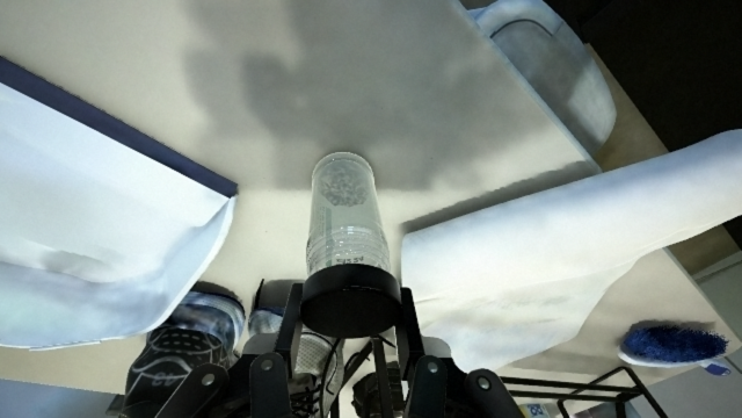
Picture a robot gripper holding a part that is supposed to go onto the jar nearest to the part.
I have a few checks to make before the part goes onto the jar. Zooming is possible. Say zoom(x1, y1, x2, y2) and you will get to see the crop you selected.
zoom(270, 180, 450, 360)
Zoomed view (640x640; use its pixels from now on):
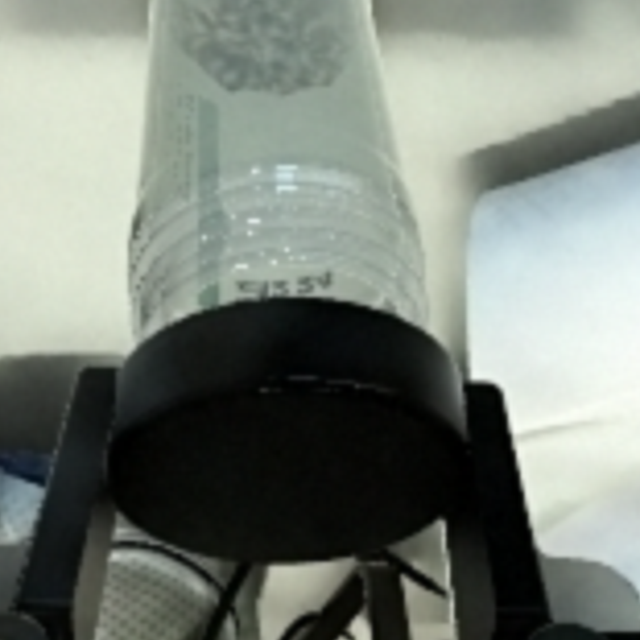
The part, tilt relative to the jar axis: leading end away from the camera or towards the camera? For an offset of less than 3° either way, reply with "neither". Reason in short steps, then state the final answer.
If it were straight, the part would be seen about 54° from end-on
It's seen about 58° from end-on
Its tail end leans 58 - 54 = 4° away from the camera, so its leading end points towards the camera
Final answer: Towards
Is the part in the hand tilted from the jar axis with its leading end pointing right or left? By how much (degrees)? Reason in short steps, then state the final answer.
Leading end at [289, 401]
10 mm back along its center line: [289, 465]
If it were straight, that would be at [293, 462]
The difference has a component of 4.3 px left
At about 7.34 px/mm, that's 4.3 / 7.34 = 0.6 mm
Its tail end leans asin(0.6 / 10) = 3° that way, so its leading end points right
Final answer: 3° right
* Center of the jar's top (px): [283, 354]
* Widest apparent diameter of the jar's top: 287 px
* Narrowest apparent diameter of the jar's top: 182 px
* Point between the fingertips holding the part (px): [289, 404]
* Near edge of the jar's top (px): [276, 254]
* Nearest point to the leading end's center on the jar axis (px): [287, 401]
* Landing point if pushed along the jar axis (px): [285, 353]
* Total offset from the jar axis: 0.3 mm
